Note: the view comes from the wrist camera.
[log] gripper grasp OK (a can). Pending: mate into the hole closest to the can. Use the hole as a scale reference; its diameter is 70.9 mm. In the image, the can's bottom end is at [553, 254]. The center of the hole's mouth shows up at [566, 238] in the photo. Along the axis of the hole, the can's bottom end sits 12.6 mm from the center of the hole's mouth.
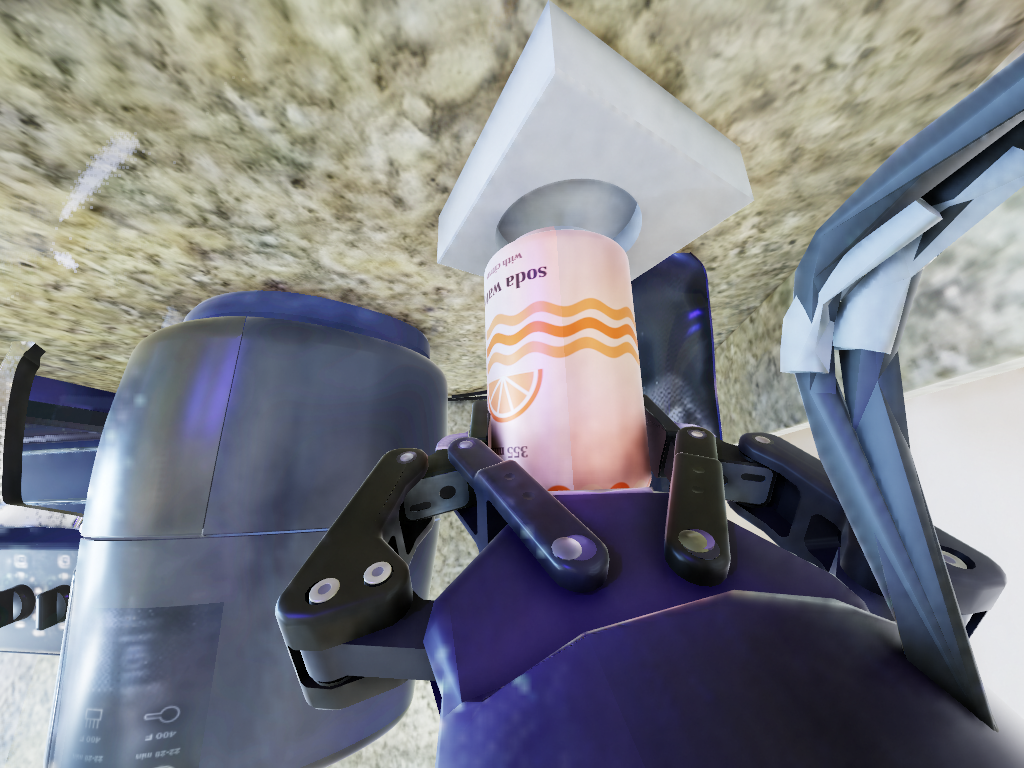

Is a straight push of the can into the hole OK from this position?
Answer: Not yet. Swing the can's tail end 6.7° toward the camera, pivoting on its leading end. Shift the can 6.9 mm right and 5.7 mm away from the camera. Then push it straight in.
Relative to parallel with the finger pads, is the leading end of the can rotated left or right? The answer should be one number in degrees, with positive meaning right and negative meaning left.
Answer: -0.2
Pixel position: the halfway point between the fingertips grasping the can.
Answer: [558, 411]
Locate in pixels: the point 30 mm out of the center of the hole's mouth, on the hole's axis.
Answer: [571, 291]
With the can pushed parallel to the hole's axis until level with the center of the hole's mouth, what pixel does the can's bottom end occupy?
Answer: [551, 232]
